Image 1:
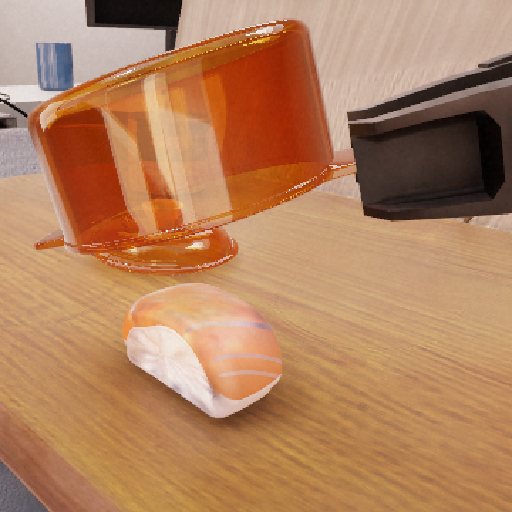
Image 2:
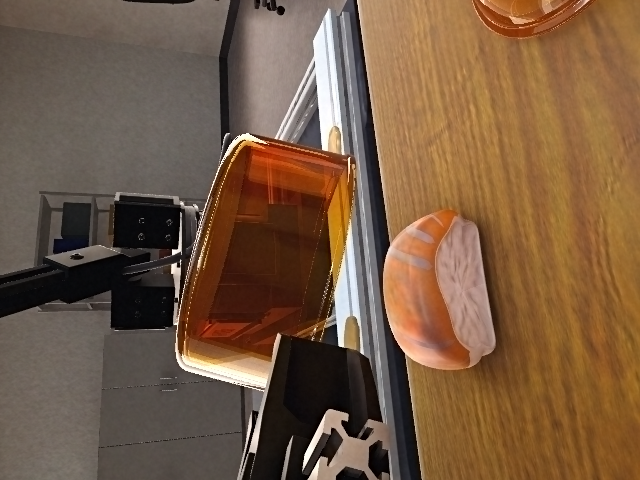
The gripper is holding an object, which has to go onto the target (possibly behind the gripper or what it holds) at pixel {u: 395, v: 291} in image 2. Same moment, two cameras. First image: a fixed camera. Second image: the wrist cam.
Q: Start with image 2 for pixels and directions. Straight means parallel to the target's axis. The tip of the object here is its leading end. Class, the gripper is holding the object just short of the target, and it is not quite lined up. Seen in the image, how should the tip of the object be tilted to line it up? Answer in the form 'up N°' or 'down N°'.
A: up 14.2°

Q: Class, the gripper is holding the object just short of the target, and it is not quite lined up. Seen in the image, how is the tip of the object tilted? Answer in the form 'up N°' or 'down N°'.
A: down 14.2°

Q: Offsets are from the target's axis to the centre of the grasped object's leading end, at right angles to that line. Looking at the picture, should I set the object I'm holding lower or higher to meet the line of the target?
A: lower

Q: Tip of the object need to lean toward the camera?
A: No

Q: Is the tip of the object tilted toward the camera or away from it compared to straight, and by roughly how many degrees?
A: Toward the camera, 12.6°

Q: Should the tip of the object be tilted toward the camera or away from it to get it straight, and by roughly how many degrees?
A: Away from the camera, 12.6°
